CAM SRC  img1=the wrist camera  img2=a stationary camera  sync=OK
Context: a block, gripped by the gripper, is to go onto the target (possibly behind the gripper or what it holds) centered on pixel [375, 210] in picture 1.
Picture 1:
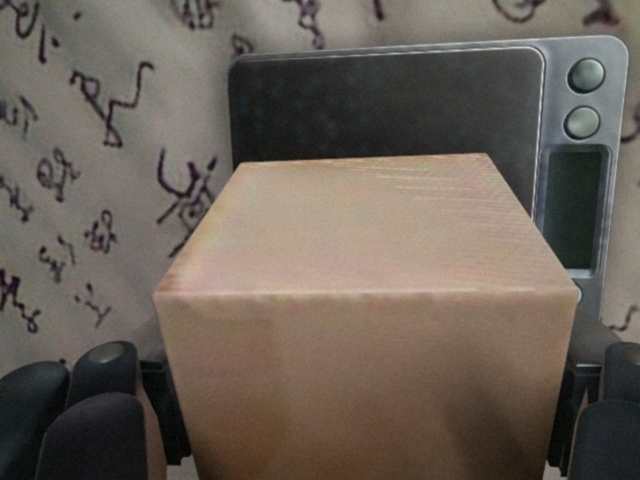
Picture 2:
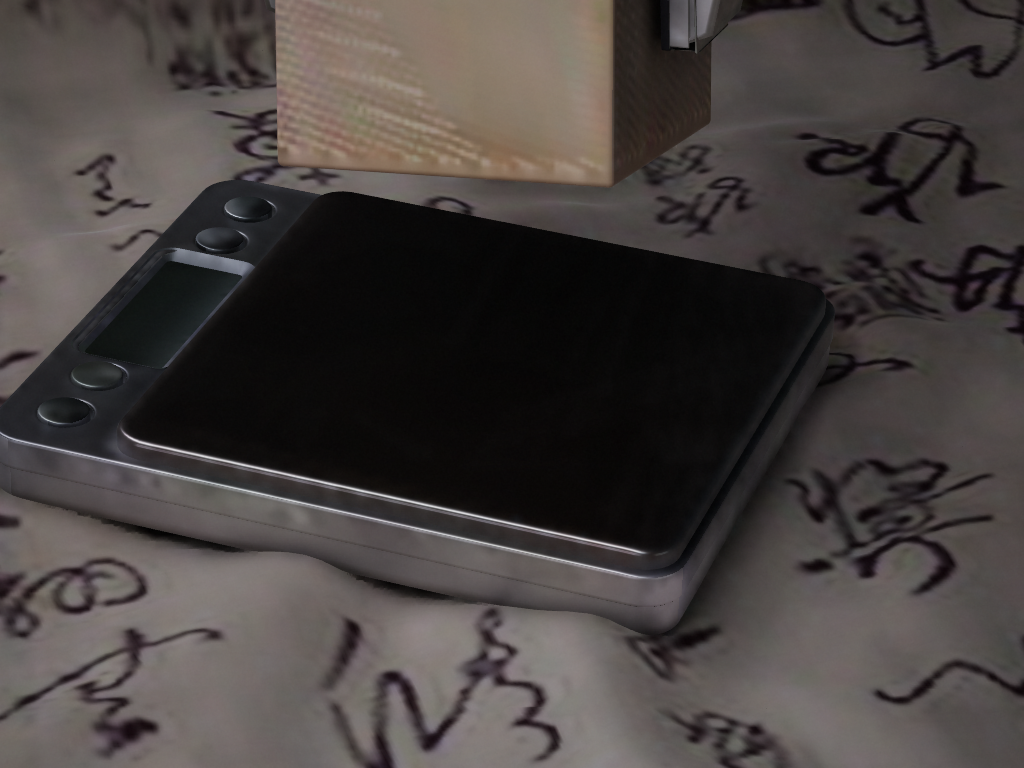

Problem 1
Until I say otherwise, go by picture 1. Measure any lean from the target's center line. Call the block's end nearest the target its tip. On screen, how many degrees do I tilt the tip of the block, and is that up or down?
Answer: 13°, down
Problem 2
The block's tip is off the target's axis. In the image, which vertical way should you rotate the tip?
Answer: Down
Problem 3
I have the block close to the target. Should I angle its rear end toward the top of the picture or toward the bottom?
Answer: Top
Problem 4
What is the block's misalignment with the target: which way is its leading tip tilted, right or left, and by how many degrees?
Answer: Left, 8 degrees
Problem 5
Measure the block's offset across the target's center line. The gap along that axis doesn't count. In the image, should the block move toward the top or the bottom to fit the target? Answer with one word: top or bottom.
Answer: top
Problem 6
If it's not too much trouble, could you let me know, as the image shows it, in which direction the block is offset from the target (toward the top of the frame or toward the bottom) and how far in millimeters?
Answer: Toward the bottom of the frame, 7 mm
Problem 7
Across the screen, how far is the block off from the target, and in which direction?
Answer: 2 mm to the right
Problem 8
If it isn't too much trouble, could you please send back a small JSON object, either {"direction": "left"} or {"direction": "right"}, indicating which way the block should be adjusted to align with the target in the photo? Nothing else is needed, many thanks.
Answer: {"direction": "left"}
